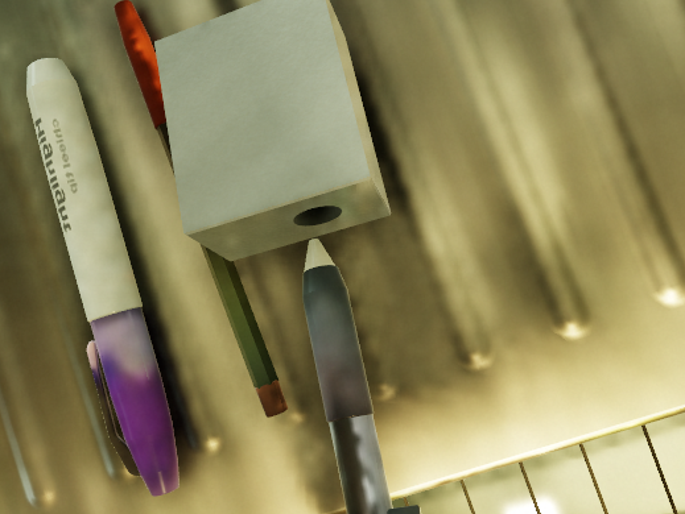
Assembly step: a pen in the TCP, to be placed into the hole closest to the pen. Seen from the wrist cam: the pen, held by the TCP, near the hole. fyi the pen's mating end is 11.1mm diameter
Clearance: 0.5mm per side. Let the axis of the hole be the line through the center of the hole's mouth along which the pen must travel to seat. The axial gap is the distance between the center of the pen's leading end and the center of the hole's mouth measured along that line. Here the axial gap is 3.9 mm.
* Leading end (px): x=313, y=239
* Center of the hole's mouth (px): x=317, y=216
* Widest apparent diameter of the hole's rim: 50 px
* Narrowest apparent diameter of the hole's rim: 17 px
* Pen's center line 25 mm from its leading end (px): x=334, y=338
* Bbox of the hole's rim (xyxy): [293, 205, 342, 225]
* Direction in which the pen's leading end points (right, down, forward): [-0.18, -0.94, 0.30]
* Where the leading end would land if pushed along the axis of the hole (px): x=310, y=225
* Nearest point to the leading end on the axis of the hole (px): x=320, y=231
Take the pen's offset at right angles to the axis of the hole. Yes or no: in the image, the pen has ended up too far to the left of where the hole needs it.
Yes
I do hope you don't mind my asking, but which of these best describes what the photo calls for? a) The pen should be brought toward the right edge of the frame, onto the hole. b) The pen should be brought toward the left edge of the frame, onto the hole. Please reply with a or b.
a
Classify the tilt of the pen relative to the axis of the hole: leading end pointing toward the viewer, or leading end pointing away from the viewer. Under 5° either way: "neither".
neither
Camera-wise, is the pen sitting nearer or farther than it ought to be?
farther
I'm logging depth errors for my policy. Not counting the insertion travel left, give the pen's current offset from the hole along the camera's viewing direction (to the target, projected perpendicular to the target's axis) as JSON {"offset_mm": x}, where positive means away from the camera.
{"offset_mm": 5.4}
